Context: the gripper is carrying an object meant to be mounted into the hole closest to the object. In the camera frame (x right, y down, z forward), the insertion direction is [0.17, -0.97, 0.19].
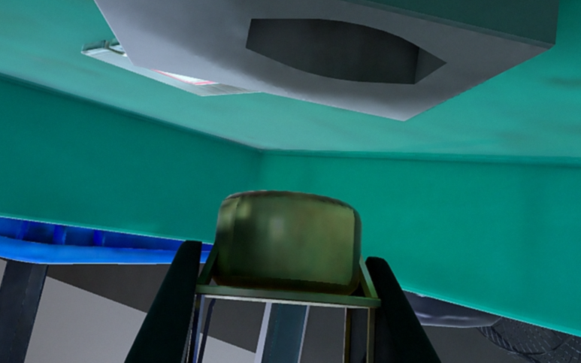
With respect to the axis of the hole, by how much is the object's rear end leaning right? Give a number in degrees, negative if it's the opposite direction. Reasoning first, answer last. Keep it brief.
Leading end at (290, 202)
20 mm back along its center line: (280, 317)
If it were straight, that would be at (270, 314)
The difference has a component of 10.7 px right
At about 5.71 px/mm, that's 10.7 / 5.71 = 1.9 mm
Its rear end leans asin(1.9 / 20) = 5° that way, so its leading end points left
So: 5
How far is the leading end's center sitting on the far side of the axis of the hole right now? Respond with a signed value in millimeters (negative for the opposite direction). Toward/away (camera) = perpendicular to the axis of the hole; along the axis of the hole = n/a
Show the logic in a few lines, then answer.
Leading end at (290, 202), hole at (340, 54)
Gap along the axis ≈ 23.7 mm
Pushed straight in, it lands at (312, 79)
Its miss has a component of 29.2 px away from the camera
Scale that way ≈ 1.63 px/mm
Offset = 29.2 / 1.63 = 17.9 mm
So: 17.9
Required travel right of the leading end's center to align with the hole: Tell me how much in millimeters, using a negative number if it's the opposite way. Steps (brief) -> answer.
Leading end at (290, 202), hole at (340, 54)
Gap along the axis ≈ 23.7 mm
Pushed straight in, it lands at (312, 79)
Its miss has a component of 23.7 px left
Scale that way ≈ 5.66 px/mm
Offset = 23.7 / 5.66 = 4.2 mm
So: 4.2
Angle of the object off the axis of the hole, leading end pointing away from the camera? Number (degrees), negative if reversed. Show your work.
Leading end at (290, 202)
20 mm back along its center line: (280, 317)
If it were straight, that would be at (270, 314)
The difference has a component of 2.9 px towards the camera
At about 0.96 px/mm, that's 2.9 / 0.96 = 3.0 mm
Its rear end leans asin(3.0 / 20) = 9° that way, so its leading end points away from the camera
So: 9
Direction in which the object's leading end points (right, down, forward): [0.07, -0.94, 0.33]
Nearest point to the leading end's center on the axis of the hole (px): (315, 202)
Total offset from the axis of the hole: 18.4 mm
